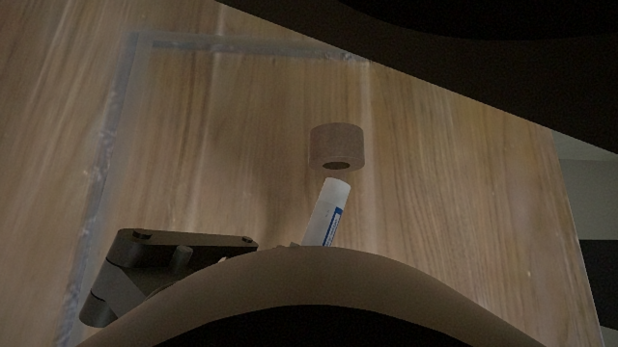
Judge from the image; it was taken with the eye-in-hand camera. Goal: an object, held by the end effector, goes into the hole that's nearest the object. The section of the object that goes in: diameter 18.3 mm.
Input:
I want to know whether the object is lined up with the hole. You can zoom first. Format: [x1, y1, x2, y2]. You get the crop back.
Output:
[270, 140, 390, 260]
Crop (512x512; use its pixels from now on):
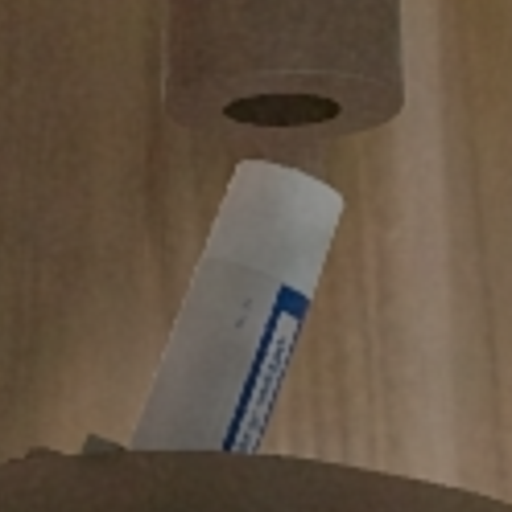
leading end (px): [290, 183]
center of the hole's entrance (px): [282, 110]
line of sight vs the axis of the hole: 73°
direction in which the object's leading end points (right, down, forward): [0.36, -0.90, 0.26]
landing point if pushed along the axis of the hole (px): [289, 92]
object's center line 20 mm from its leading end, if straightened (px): [292, 308]
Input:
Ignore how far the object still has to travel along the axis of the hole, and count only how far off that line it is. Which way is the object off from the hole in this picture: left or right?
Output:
right
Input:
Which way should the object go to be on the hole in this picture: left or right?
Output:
left
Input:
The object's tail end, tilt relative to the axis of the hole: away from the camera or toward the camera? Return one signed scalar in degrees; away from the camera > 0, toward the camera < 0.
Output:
-3
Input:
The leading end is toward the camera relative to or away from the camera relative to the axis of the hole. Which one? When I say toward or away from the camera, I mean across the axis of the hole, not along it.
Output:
toward
